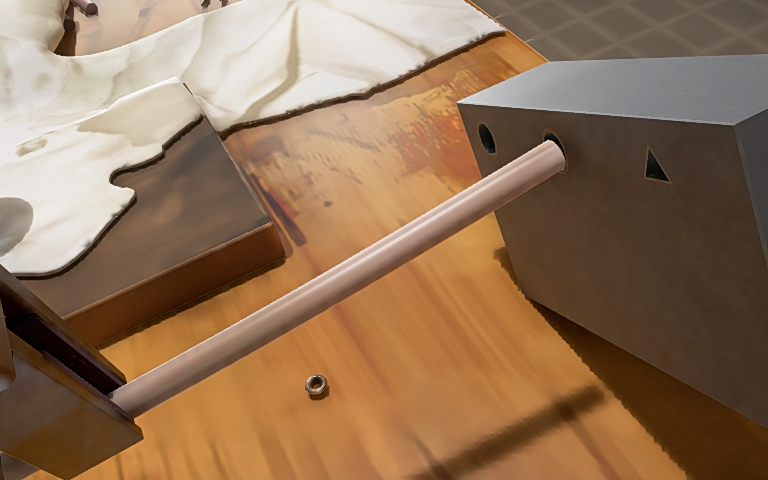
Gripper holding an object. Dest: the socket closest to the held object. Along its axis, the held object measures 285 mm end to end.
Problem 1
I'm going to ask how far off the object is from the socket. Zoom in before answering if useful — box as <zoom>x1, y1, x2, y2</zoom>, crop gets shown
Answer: <zoom>460, 80, 640, 260</zoom>
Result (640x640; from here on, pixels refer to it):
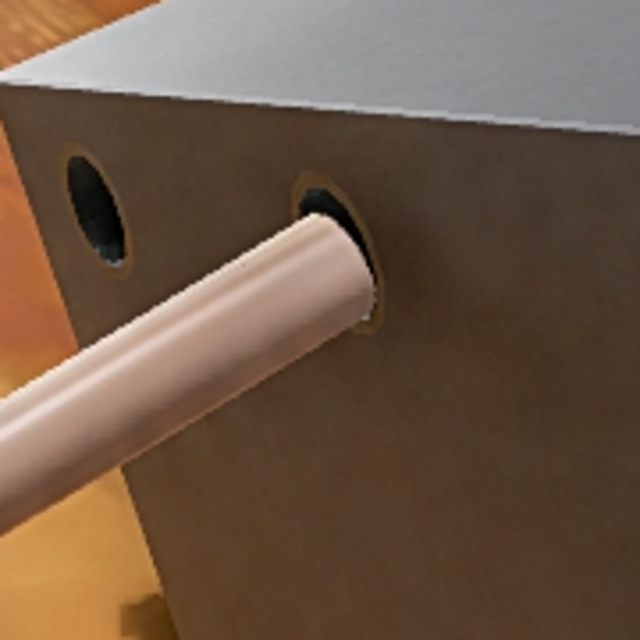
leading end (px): [345, 261]
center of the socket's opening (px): [337, 253]
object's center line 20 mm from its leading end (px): [130, 386]
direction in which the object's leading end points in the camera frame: [0.86, -0.49, 0.13]
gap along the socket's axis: 3.9 mm
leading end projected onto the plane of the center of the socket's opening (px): [387, 242]
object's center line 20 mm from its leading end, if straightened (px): [125, 364]
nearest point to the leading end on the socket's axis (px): [297, 272]
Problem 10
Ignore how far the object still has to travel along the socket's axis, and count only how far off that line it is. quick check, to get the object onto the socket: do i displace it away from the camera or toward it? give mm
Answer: away from the camera, 9.1 mm
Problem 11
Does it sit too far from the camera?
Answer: No.
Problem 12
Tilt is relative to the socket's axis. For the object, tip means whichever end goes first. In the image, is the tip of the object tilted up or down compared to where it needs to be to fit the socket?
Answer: up
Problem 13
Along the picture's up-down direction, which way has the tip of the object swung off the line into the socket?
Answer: Upward
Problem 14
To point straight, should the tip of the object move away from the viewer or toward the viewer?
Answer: away
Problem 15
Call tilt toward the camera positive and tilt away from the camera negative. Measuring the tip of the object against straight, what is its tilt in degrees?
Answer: +4°
